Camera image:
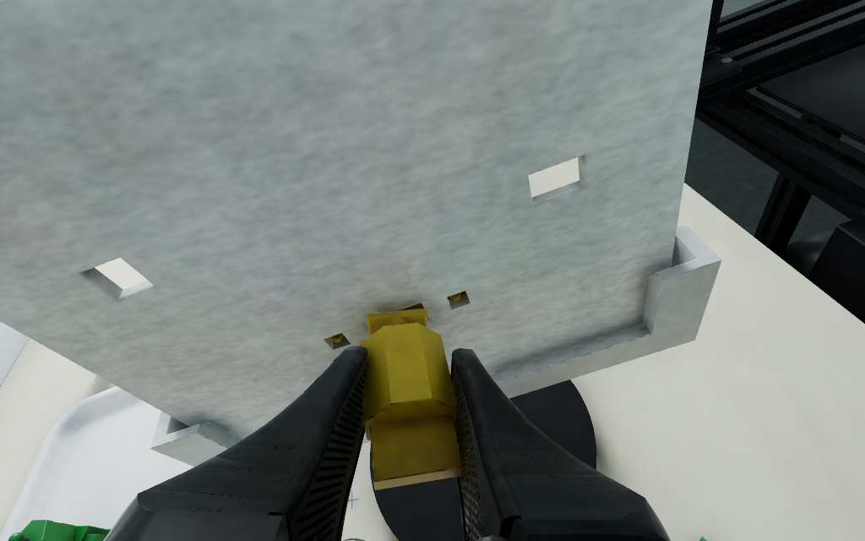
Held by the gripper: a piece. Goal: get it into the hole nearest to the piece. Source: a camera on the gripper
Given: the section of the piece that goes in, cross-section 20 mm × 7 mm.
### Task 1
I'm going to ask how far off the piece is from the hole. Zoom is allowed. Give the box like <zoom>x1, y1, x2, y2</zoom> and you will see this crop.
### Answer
<zoom>200, 200, 520, 520</zoom>
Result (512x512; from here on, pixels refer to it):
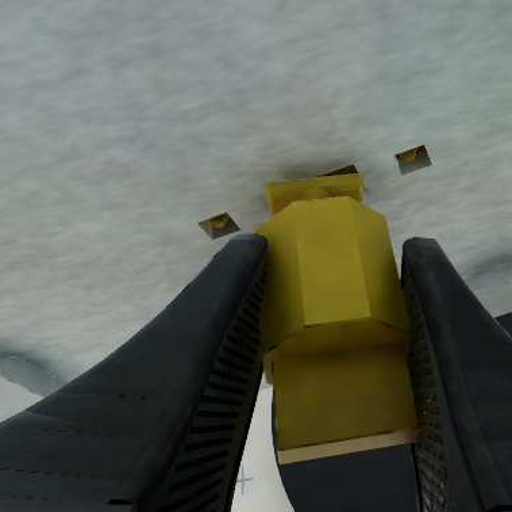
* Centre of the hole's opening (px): (314, 193)
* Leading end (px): (313, 185)
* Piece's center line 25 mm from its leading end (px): (328, 289)
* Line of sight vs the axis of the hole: 50°
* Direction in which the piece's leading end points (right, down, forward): [-0.17, -0.68, 0.71]
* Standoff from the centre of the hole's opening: 0.29 cm
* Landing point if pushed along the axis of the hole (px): (312, 175)
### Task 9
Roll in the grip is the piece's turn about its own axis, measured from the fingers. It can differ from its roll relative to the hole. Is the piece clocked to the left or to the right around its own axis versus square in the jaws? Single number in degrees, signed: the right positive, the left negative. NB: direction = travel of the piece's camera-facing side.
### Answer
0
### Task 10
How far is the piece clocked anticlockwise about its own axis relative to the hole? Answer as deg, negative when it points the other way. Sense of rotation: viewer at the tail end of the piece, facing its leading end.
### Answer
-20
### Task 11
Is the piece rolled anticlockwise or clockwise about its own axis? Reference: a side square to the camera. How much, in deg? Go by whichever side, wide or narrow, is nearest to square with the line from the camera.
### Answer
4° clockwise
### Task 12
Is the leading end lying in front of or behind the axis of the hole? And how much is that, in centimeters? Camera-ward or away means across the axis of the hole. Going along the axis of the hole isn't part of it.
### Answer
0.62 cm in front
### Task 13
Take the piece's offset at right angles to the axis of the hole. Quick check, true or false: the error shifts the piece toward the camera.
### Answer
True
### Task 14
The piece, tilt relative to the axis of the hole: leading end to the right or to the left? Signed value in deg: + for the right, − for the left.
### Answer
0
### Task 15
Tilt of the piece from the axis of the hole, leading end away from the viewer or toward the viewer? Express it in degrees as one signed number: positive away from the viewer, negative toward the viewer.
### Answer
-1
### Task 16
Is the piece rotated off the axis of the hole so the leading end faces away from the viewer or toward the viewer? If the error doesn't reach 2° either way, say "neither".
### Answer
neither
